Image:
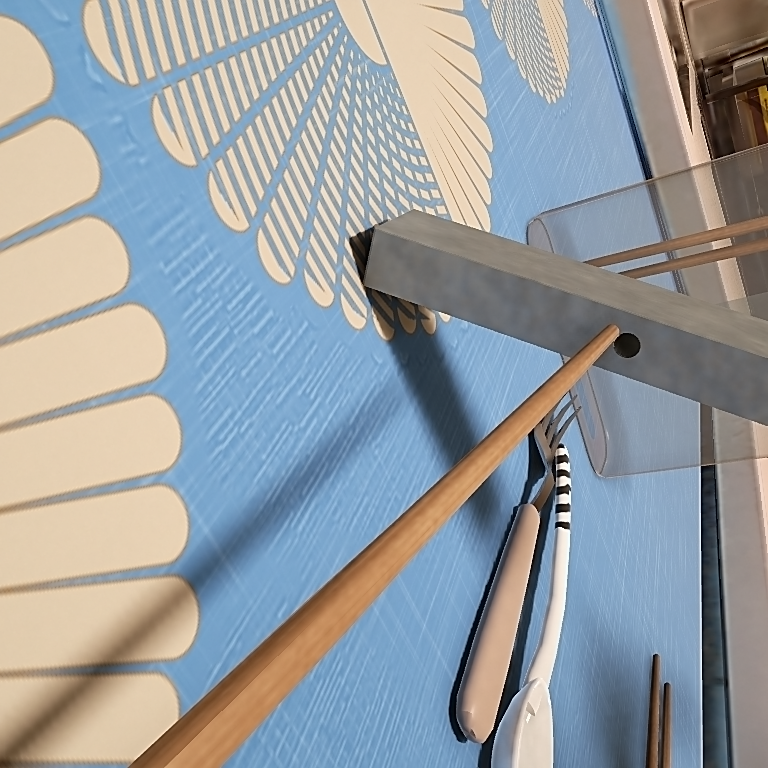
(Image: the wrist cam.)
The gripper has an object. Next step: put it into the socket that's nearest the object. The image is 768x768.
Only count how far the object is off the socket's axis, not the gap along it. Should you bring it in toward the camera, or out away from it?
Out away from it
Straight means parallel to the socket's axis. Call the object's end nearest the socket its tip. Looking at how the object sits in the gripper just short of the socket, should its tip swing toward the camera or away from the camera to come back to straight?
Its tip should swing 7° away from the camera.
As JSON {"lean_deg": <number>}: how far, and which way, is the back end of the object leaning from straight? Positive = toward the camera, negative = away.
{"lean_deg": -7}
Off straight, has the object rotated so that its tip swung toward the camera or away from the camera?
Toward the camera
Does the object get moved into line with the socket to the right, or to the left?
right
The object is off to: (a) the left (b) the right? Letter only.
a
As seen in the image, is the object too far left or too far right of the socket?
Too far left
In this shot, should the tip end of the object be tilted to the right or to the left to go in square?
It should be tilted to the left.
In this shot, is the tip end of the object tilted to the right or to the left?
It's tilted to the right.
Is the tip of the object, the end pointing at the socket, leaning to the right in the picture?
Yes
